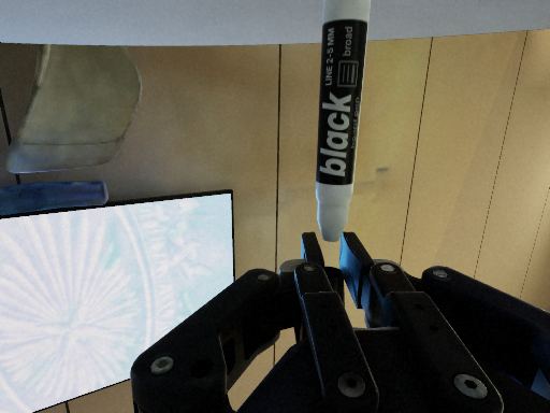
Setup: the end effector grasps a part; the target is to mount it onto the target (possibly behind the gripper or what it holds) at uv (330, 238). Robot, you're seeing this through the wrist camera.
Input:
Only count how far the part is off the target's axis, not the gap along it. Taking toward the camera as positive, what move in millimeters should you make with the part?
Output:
2.5 mm
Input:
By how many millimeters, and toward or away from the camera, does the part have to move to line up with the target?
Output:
2.5 mm toward the camera.
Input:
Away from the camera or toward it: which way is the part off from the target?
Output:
away
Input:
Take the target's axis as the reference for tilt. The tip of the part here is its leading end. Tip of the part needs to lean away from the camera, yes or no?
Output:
No
